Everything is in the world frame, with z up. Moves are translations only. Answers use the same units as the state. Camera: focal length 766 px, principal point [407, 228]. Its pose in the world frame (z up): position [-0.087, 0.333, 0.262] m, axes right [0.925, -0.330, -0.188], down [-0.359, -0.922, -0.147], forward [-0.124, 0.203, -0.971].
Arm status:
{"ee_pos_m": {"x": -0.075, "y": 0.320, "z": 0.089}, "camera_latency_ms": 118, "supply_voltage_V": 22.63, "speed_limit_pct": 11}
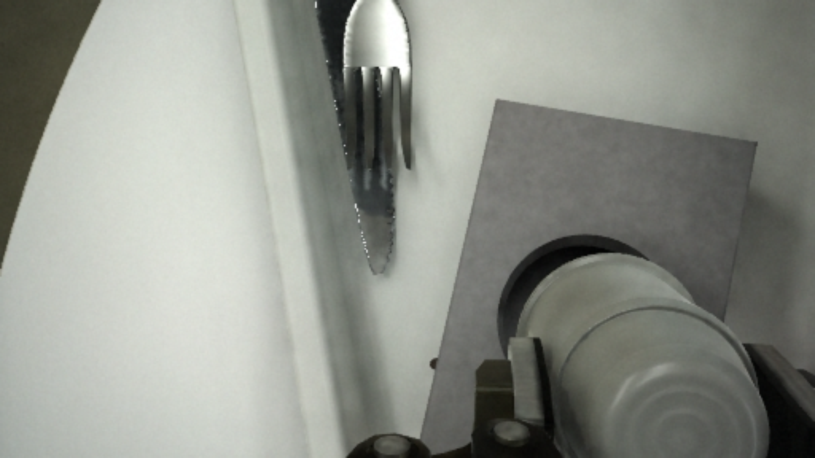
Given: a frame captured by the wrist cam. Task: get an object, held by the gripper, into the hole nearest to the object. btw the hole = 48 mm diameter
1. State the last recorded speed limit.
11%
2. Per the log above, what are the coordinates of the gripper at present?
{"x": -0.075, "y": 0.320, "z": 0.089}
